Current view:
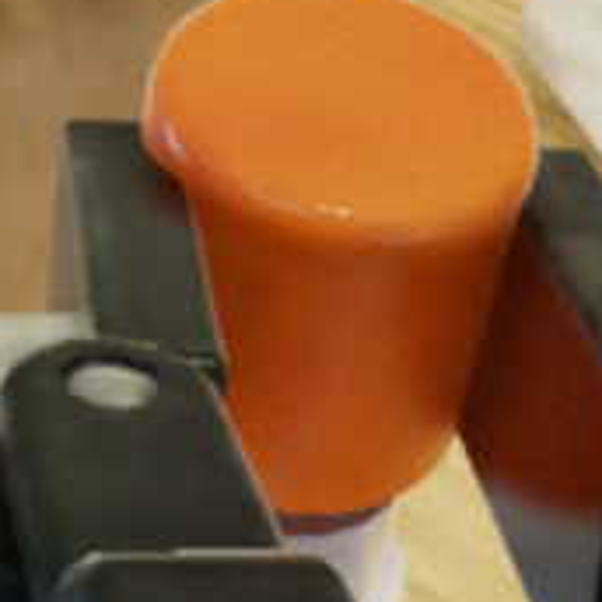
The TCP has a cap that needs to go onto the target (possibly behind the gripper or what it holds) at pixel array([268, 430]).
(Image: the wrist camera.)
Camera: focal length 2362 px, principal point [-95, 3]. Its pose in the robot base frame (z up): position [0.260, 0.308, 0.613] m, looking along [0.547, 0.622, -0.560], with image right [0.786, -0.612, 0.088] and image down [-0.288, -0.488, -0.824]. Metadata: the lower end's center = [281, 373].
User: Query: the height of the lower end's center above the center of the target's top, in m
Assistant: 0.0059

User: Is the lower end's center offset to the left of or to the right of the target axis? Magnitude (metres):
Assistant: 0.0001 m left

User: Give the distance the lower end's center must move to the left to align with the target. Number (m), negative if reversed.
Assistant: -0.0001

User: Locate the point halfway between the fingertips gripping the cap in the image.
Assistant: [309, 257]

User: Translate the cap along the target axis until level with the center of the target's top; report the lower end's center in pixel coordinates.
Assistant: [267, 431]

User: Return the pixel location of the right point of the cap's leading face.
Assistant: [459, 420]

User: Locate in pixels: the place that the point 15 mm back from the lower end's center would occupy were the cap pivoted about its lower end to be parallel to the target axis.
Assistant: [318, 216]

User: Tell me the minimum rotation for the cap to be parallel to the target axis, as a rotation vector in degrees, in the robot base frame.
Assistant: [-3, 5, 0]

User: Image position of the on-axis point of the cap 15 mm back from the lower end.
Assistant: [315, 230]

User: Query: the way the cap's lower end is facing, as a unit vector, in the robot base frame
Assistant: [0.08, 0.06, -1.00]

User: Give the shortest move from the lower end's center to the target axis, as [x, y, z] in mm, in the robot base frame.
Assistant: [0.1, 0.0, 0.0]

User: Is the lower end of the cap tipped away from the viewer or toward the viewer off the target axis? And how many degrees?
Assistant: 5.7° away

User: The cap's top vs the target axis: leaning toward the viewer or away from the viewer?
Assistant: Toward
